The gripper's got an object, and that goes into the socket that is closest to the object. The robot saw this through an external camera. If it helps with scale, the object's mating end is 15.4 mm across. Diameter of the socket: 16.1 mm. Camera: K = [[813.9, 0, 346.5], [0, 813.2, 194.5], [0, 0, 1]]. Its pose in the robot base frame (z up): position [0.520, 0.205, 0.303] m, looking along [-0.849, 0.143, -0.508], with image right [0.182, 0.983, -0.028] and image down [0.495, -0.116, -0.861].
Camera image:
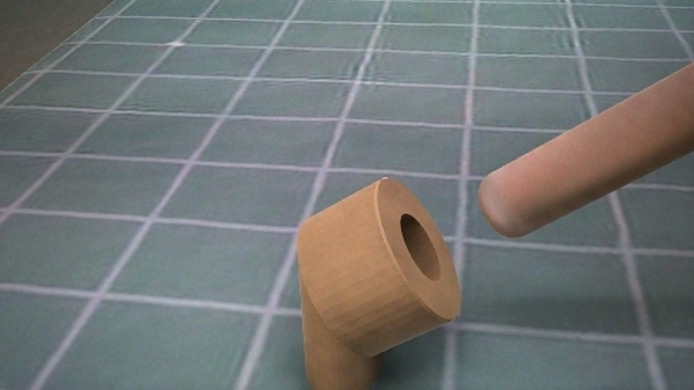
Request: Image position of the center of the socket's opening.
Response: (420, 246)
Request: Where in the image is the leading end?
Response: (491, 213)
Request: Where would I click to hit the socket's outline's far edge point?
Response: (431, 241)
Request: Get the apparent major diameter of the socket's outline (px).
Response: 75 px
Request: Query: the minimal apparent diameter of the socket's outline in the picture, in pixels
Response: 25 px
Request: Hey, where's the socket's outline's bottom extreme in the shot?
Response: (437, 280)
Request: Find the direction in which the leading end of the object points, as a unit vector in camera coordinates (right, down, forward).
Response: [-0.76, 0.45, 0.46]
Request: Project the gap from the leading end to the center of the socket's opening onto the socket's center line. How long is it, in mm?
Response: 15.1 mm
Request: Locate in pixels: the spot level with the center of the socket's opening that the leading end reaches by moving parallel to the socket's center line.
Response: (432, 242)
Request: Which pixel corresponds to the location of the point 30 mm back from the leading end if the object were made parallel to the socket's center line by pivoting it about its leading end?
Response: (619, 149)
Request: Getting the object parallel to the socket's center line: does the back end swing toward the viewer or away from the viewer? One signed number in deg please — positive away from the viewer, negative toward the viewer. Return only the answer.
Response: +5
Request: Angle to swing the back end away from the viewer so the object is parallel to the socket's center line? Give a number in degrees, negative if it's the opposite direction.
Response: +5
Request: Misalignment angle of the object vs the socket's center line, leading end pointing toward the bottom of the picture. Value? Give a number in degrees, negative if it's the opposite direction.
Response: +1
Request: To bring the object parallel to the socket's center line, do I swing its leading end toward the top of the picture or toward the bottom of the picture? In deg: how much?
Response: up, 1°
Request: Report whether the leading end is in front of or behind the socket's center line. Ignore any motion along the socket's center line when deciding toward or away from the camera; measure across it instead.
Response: behind
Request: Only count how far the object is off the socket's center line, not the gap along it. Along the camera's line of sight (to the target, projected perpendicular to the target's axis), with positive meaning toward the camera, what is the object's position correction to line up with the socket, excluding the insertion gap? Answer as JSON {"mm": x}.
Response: {"mm": 8.5}
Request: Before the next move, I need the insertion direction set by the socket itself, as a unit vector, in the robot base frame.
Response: [-0.25, -0.80, -0.55]
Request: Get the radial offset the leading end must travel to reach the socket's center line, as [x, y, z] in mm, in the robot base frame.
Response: [6.3, -4.4, 3.5]
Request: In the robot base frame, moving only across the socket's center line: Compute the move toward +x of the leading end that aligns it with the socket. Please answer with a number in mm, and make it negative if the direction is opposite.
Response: +6.3
